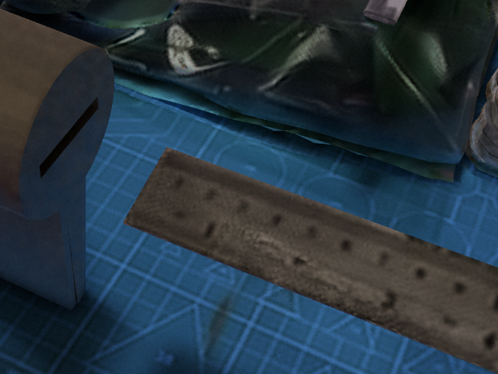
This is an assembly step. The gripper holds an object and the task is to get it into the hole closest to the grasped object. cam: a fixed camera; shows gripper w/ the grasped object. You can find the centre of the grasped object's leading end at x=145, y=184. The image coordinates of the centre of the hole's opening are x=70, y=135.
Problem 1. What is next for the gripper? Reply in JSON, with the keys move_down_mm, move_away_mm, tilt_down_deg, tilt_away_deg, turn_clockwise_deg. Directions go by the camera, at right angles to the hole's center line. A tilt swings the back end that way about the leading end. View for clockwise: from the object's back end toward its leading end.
{"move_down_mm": -4.4, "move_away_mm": -14.7, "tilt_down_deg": 2, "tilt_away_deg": 5, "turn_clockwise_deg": 14}
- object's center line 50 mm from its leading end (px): x=311, y=248
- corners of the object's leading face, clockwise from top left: x=166, y=146, x=167, y=149, x=123, y=223, x=122, y=221
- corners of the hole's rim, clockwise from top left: x=97, y=95, x=98, y=108, x=40, y=178, x=39, y=166
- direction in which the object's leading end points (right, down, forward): [-0.89, -0.34, 0.29]
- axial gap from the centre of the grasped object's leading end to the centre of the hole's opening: 20.2 mm
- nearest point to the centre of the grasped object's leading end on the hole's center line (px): x=137, y=163
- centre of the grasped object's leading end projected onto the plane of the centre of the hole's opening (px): x=82, y=158
